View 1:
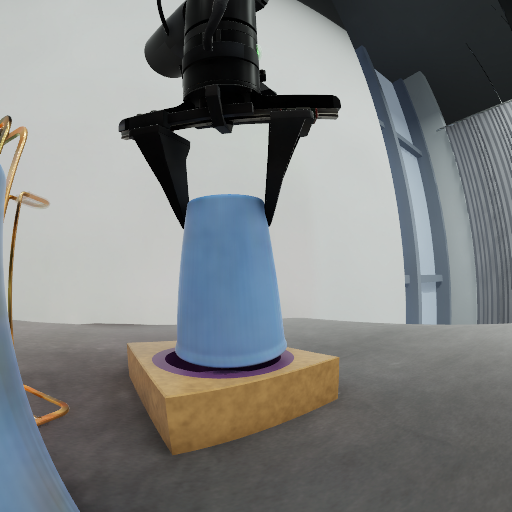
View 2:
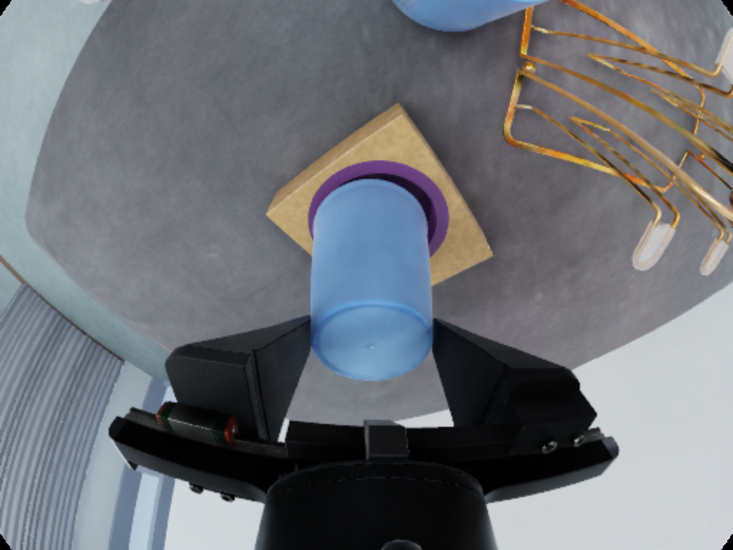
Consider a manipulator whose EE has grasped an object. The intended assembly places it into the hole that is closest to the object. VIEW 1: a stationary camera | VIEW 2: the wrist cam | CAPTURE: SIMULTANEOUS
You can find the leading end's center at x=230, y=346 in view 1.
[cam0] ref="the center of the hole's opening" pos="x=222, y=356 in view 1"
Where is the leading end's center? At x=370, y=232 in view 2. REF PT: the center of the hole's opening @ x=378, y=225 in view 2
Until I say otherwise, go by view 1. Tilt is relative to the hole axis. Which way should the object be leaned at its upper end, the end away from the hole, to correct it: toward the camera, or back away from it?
Back away from it
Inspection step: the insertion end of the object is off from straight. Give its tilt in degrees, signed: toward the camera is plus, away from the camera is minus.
-8°
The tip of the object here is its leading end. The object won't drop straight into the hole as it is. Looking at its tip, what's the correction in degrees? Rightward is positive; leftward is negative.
-2°
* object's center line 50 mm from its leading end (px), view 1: x=228, y=280
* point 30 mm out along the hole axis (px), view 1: x=221, y=317
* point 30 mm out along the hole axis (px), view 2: x=379, y=251
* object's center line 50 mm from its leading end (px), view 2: x=370, y=273
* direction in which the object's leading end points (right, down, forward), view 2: [0.01, -0.59, 0.80]
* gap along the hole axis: 7.9 mm
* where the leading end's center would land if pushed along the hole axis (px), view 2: x=370, y=226
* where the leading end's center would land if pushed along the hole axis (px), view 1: x=231, y=356
